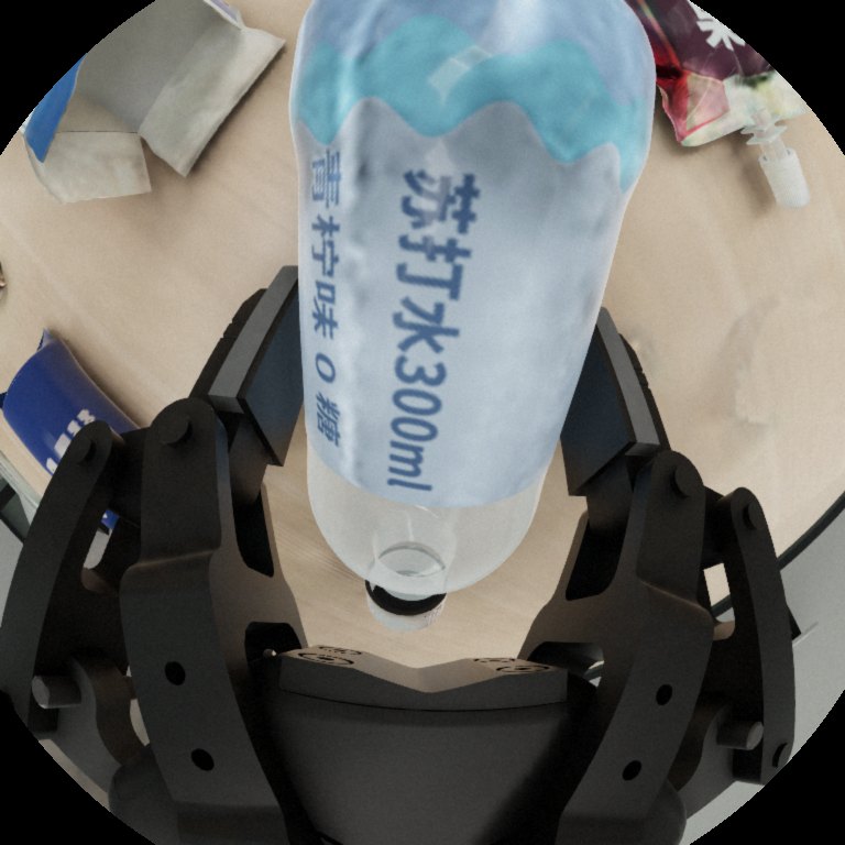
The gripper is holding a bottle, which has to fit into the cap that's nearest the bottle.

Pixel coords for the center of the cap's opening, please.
(406, 578)
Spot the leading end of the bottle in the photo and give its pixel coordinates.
(410, 569)
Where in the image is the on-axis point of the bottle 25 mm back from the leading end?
(416, 529)
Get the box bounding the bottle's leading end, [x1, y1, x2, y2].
[375, 541, 445, 600]
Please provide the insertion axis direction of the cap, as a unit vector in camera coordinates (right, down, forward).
[-0.06, 0.84, 0.54]
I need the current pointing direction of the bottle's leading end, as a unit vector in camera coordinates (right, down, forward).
[-0.09, 0.81, 0.58]
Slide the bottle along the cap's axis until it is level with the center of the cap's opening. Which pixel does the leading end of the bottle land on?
(410, 574)
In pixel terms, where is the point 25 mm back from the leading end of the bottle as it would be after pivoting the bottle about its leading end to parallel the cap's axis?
(413, 526)
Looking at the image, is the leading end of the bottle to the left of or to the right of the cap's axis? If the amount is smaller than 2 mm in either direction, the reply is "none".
none
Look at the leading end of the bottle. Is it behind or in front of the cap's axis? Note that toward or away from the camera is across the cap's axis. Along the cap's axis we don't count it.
Behind
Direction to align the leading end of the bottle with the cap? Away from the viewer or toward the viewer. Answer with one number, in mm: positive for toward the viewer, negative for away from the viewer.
2.0
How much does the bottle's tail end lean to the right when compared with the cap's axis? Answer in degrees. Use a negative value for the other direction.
2
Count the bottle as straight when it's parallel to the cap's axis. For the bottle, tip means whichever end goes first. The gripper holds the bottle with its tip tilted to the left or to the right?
The tip is tilted to the left.
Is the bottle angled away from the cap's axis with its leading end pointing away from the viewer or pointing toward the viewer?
Away
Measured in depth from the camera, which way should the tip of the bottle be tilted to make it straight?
Toward the camera
